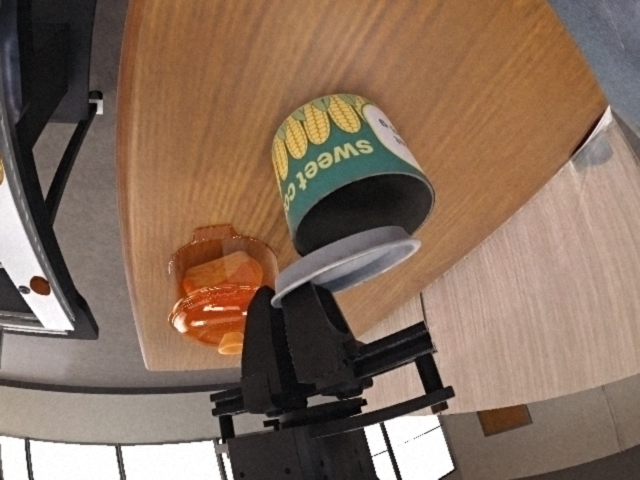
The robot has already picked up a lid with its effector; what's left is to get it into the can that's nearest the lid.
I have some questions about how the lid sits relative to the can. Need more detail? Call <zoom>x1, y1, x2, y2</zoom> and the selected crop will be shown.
<zoom>220, 0, 600, 380</zoom>
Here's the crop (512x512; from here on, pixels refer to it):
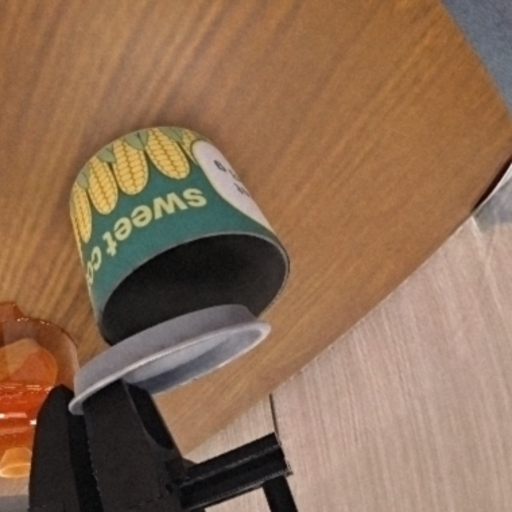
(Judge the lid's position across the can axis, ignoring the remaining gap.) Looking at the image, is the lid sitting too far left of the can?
Yes
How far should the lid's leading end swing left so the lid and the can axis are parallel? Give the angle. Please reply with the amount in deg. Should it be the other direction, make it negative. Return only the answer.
-3
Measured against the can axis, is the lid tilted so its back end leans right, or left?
Right
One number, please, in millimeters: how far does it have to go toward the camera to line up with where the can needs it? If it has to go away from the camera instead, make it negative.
+3.2 mm
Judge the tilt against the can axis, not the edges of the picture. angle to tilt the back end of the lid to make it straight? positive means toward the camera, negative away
+15°
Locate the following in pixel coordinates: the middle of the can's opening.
(197, 303)
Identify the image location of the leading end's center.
(162, 350)
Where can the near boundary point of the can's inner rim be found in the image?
(179, 241)
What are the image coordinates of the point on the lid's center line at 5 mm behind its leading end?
(168, 364)
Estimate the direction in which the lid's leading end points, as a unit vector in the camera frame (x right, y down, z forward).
[-0.36, -0.88, 0.30]
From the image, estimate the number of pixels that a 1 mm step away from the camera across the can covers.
1.7
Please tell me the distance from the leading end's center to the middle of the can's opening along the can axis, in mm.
9.7 mm
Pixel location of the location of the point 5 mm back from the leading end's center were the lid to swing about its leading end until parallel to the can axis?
(167, 363)
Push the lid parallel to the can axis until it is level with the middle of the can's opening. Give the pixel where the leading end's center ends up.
(154, 325)
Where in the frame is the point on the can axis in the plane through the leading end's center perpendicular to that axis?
(207, 328)
